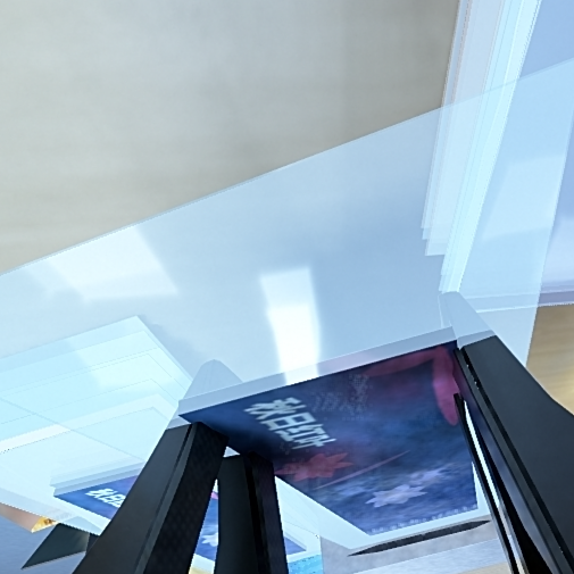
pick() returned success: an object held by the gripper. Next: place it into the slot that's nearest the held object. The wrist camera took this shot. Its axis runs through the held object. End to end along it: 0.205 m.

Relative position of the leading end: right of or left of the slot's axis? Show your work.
Leading end at (423, 530), slot at (419, 538)
Gap along the axis ≈ 9.8 mm
Pushed straight in, it lands at (425, 535)
Its miss has a component of 6.4 px right
Scale that way ≈ 1.96 px/mm
Offset = 6.4 / 1.96 = 3.3 mm
Final answer: right
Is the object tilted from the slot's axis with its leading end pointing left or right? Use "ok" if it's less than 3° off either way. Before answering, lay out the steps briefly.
Leading end at (423, 530)
50 mm back along its center line: (408, 511)
If it were straight, that would be at (409, 497)
The difference has a component of 1.5 px left
At about 2.5 px/mm, that's 1.5 / 2.5 = 0.6 mm
Its back end leans asin(0.6 / 50) = 1° that way, so its leading end points right
Final answer: ok
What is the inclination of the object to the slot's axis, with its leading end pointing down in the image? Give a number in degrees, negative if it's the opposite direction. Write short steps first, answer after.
Leading end at (423, 530)
50 mm back along its center line: (408, 511)
If it were straight, that would be at (409, 497)
The difference has a component of 12.8 px down in the image
At about 2.53 px/mm, that's 12.8 / 2.53 = 5.1 mm
Its back end leans asin(5.1 / 50) = 6° that way, so its leading end points up in the image
Final answer: -6
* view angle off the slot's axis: 15°
